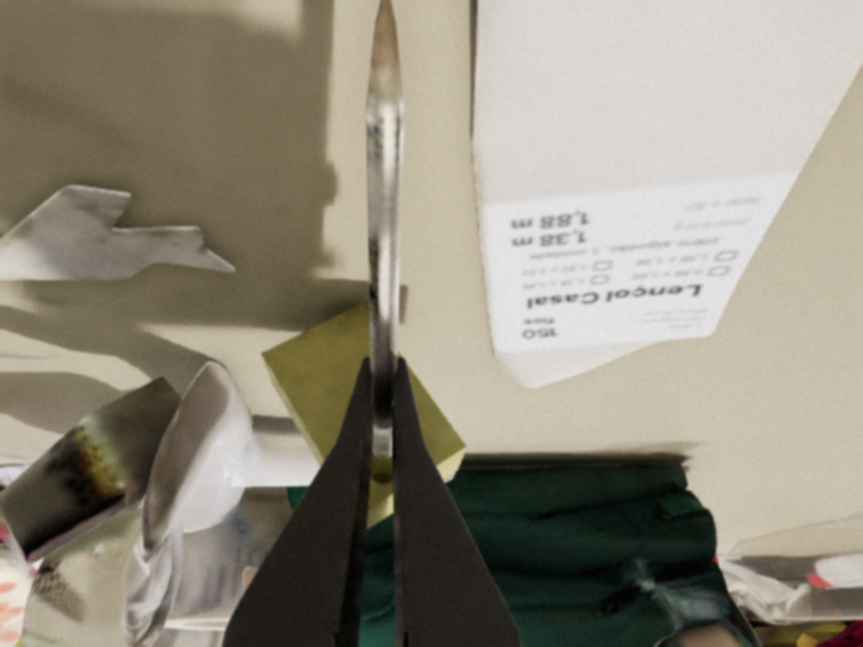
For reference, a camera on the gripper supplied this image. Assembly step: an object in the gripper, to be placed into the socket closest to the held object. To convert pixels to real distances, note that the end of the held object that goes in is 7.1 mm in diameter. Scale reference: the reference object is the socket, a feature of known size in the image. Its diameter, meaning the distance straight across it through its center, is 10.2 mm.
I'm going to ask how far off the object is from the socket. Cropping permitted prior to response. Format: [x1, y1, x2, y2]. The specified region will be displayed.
[310, 360, 460, 510]
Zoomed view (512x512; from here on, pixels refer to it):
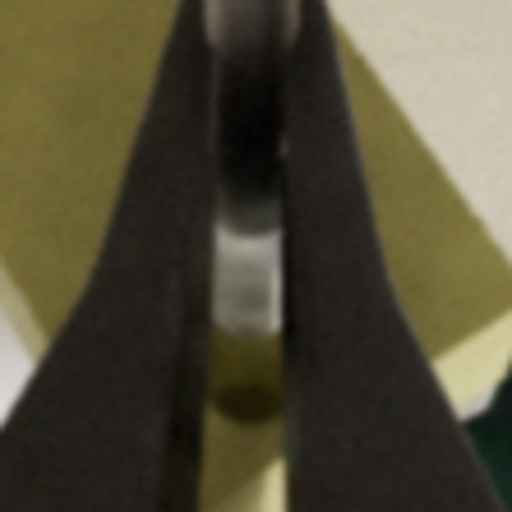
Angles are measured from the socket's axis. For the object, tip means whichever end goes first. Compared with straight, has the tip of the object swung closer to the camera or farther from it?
closer
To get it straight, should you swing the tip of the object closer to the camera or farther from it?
farther
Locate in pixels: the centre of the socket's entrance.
(251, 372)
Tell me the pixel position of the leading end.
(250, 305)
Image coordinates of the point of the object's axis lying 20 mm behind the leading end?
(250, 163)
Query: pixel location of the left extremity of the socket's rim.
(199, 371)
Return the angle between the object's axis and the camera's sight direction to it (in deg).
36
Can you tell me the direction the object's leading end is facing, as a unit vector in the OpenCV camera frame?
[-0.06, 0.74, 0.67]
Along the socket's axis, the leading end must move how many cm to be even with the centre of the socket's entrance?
2.19 cm
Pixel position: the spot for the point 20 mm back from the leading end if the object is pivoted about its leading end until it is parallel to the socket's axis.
(253, 224)
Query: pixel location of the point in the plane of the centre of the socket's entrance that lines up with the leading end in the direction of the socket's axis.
(247, 378)
